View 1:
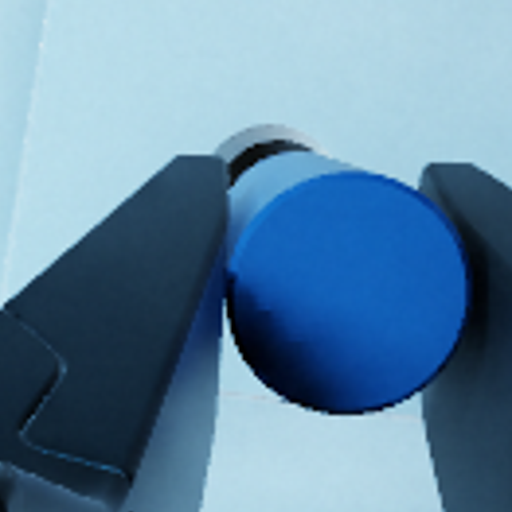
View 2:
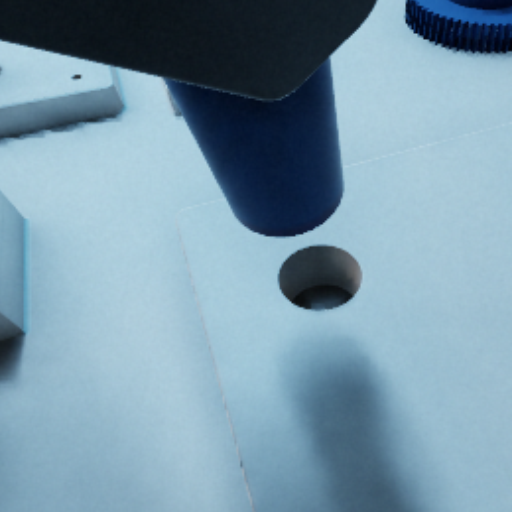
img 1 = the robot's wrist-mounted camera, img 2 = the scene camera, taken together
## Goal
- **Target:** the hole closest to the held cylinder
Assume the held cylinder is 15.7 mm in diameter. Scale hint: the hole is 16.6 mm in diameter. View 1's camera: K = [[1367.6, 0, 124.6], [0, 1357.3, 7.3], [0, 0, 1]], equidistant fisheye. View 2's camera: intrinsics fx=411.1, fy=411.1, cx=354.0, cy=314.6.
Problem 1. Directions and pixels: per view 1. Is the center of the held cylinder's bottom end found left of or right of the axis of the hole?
right

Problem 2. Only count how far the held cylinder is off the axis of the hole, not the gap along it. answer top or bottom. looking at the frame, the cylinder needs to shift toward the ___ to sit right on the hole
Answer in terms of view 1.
top

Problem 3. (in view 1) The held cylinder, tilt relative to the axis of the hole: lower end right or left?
left

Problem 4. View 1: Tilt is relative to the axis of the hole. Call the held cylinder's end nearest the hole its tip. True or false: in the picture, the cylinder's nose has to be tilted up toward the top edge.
False
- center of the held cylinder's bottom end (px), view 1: (298, 230)
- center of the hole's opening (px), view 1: (269, 194)
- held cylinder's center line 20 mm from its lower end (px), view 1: (314, 250)
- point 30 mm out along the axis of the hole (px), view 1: (245, 167)
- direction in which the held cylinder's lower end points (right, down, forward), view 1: [0.06, 0.08, 1.00]
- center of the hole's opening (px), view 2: (320, 275)
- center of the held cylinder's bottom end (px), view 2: (287, 190)
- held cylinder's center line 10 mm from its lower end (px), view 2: (269, 132)
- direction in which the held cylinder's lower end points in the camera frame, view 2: [0.05, 0.39, 0.92]
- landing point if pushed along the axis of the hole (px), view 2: (305, 305)
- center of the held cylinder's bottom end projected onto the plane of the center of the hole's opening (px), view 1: (312, 245)

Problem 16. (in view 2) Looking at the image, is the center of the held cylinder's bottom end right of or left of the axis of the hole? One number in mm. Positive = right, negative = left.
-4
